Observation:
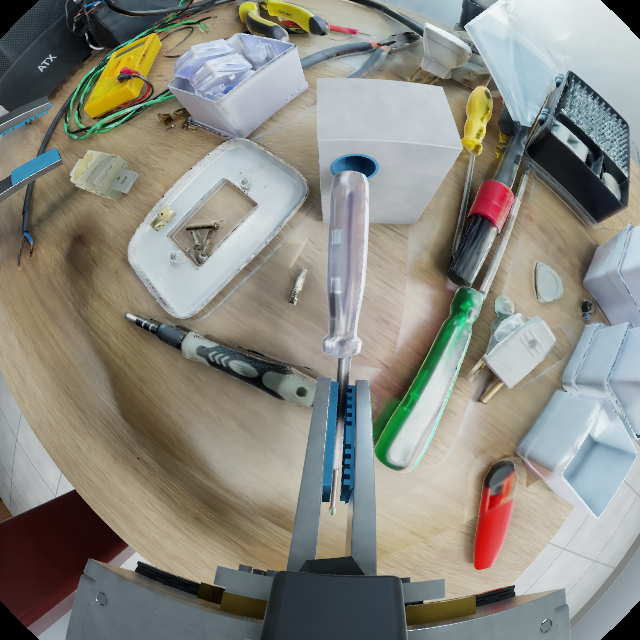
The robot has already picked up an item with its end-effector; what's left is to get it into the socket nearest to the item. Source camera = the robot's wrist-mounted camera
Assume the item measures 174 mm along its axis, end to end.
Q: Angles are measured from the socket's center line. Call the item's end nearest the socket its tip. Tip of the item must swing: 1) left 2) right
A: 1
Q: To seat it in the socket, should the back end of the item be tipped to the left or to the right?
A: right
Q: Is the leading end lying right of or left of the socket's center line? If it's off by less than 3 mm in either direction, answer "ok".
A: ok
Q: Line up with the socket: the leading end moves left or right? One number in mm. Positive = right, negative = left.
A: 2.1
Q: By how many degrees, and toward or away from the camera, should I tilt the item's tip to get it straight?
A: 10.5 degrees, away from the camera.
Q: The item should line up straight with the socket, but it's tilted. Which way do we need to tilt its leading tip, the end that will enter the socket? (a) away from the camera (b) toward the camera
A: a
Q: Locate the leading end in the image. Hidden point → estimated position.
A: [350, 174]
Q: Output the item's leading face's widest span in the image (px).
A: 33 px
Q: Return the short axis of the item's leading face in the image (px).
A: 12 px
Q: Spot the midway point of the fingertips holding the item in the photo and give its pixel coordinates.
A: [341, 396]
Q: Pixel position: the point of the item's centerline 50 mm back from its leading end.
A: [346, 283]
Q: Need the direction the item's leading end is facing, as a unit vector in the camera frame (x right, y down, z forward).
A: [0.05, -0.99, -0.09]
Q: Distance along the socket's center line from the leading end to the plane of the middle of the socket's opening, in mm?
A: 3.6 mm
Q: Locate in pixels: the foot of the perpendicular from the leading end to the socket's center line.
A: [355, 174]
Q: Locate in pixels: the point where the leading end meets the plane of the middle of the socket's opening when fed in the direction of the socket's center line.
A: [350, 168]
